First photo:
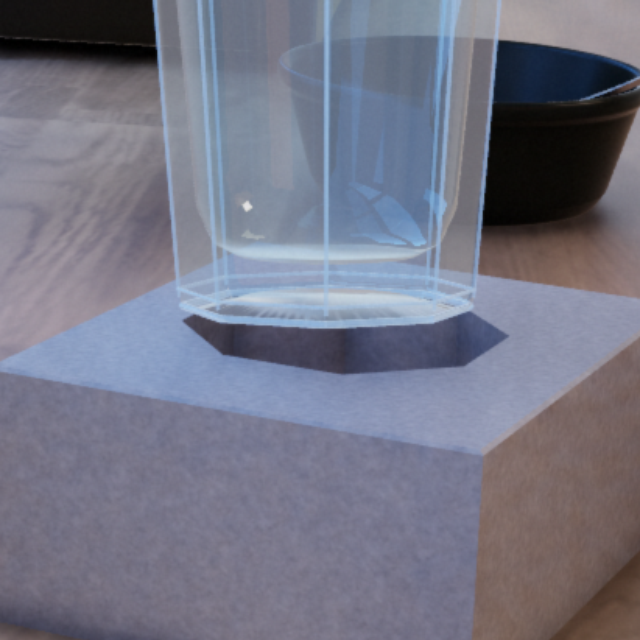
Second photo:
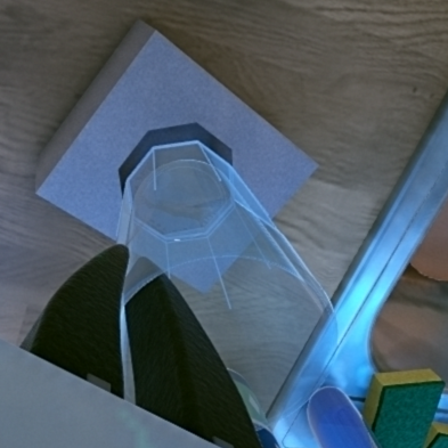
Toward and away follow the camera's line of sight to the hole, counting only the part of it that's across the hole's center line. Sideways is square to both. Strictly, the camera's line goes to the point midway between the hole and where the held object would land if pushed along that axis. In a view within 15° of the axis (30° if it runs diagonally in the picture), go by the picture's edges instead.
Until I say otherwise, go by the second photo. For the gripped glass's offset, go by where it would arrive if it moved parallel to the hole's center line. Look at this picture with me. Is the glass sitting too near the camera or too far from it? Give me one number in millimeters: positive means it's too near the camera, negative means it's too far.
-4.4 mm
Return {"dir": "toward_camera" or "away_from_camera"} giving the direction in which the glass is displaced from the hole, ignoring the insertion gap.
{"dir": "away_from_camera"}
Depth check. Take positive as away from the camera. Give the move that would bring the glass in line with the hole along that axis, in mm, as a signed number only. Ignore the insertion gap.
-4.4
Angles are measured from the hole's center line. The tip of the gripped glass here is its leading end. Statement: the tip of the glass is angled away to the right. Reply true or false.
true
